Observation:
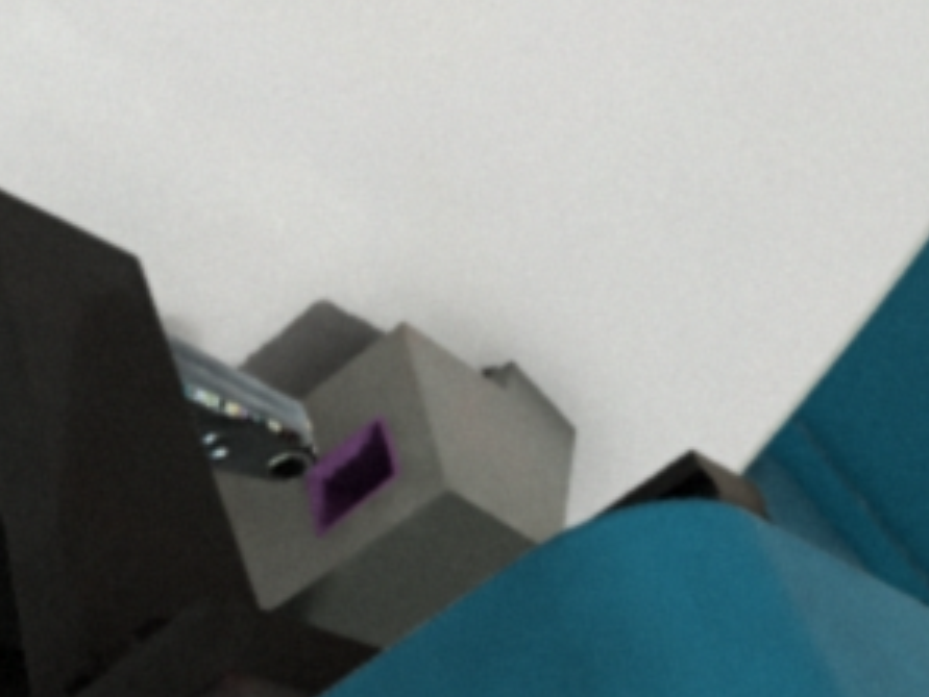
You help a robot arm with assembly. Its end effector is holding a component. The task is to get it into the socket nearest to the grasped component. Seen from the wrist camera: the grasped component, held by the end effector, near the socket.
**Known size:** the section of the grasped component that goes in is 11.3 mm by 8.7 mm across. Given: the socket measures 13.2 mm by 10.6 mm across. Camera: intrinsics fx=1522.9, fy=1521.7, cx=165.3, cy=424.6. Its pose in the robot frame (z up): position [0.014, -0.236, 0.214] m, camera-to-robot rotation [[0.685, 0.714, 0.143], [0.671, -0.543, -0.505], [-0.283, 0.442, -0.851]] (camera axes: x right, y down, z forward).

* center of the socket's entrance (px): (351, 475)
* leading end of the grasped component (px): (305, 454)
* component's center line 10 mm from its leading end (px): (247, 429)
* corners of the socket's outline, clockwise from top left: (309, 471), (380, 418), (395, 478), (321, 531)
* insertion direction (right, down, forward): [0.74, 0.41, 0.53]
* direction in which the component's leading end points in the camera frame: [0.78, 0.32, 0.54]
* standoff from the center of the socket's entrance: 7.7 mm
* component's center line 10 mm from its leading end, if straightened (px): (250, 422)
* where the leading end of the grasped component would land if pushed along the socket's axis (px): (345, 477)
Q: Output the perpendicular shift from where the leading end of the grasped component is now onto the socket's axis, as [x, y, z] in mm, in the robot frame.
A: [0.1, 1.0, 0.2]
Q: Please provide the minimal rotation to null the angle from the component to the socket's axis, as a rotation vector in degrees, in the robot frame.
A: [-2, -4, -4]
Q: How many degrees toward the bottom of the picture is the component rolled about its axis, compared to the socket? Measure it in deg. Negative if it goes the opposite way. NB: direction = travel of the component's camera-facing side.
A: 4
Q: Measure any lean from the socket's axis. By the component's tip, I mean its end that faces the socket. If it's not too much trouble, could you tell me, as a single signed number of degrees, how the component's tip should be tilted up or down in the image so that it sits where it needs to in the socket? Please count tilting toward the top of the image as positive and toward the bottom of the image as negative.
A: -6°
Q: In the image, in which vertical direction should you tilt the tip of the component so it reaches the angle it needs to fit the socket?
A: Down
